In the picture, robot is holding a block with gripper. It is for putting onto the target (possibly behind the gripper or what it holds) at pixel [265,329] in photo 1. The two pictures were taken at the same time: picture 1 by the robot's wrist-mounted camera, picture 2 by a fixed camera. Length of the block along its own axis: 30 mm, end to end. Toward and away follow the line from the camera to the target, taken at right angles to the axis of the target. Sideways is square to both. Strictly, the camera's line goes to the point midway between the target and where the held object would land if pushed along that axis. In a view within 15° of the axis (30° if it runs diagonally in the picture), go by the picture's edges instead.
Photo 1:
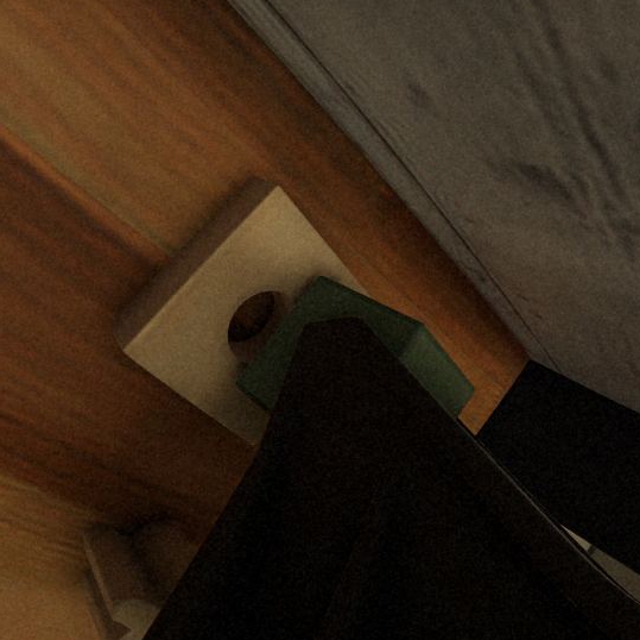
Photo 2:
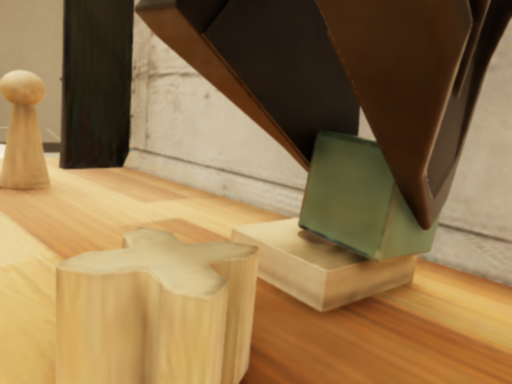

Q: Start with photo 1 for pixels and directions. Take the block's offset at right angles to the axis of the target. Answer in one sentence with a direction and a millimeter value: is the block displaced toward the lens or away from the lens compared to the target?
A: It is displaced 13.5 mm away from the lens.
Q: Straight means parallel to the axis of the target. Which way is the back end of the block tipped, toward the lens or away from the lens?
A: Away from the lens
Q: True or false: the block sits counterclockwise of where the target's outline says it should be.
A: True.
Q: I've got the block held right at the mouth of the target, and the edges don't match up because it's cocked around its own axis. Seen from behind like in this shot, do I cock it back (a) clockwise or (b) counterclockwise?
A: a
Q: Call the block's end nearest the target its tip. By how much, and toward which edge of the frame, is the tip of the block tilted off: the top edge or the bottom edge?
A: 4° toward the bottom edge
